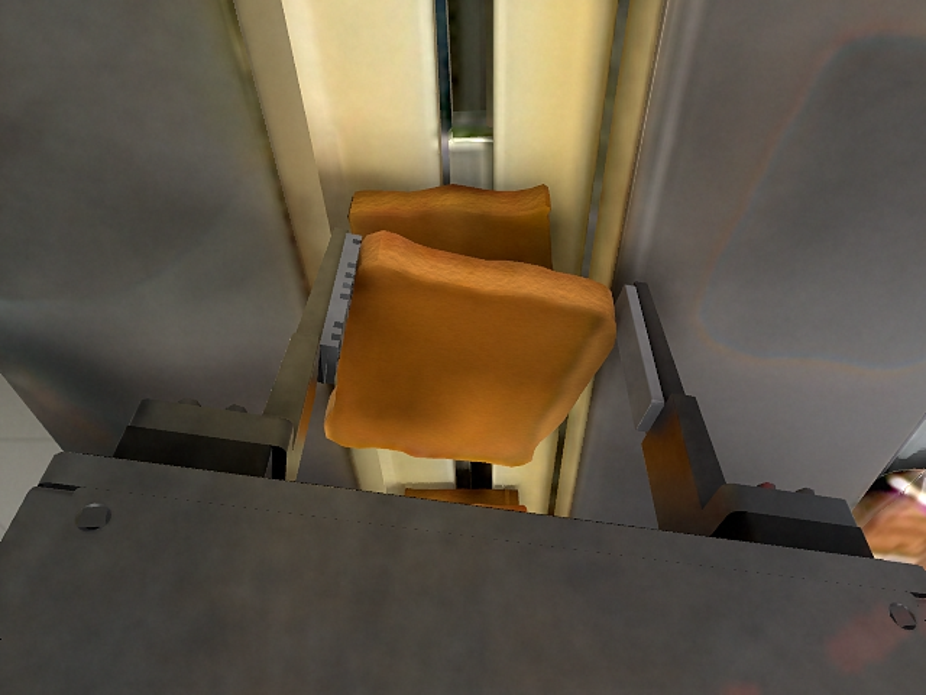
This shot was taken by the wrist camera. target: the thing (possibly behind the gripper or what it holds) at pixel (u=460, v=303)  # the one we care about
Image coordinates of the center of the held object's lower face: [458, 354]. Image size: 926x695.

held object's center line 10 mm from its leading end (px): [457, 380]
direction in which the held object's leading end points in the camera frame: [0.05, -0.78, 0.63]
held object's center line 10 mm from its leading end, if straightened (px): [457, 378]
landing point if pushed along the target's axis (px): [461, 293]
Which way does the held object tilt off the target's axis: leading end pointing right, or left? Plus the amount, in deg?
right, 1°
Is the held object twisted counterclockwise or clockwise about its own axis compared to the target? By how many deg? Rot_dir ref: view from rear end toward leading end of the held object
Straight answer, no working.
clockwise, 18°
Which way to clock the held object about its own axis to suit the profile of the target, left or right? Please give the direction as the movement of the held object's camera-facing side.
left
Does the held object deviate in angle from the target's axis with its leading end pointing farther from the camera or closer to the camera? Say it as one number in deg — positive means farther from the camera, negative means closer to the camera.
-3
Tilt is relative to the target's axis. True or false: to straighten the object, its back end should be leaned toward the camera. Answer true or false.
true
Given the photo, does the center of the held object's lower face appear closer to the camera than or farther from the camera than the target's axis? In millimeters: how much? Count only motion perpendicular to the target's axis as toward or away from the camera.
closer, 4.9 mm
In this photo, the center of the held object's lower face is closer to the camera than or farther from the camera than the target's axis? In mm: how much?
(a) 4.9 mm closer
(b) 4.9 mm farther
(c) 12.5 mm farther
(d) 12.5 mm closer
a
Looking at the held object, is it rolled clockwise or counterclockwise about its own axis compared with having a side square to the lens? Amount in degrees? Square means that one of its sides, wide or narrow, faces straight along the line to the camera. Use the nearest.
clockwise, 12°
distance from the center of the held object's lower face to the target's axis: 4.9 mm
